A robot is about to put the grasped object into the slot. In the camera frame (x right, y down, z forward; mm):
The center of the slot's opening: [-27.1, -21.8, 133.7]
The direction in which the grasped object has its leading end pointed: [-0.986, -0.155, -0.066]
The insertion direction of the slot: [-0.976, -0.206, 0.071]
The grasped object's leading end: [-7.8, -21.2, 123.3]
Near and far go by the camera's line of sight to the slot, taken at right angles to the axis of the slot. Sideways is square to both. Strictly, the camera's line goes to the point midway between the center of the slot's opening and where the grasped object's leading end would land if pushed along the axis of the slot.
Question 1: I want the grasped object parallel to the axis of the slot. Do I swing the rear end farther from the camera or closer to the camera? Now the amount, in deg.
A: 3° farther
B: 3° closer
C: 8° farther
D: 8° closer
D

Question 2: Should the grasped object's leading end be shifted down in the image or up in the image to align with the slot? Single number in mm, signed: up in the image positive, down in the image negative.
-4.7

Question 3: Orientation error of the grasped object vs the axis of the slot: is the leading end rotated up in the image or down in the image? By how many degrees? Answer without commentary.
Down, 2°

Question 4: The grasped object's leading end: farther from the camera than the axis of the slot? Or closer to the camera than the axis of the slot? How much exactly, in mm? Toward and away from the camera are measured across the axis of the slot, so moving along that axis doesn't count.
Closer, 8.5 mm
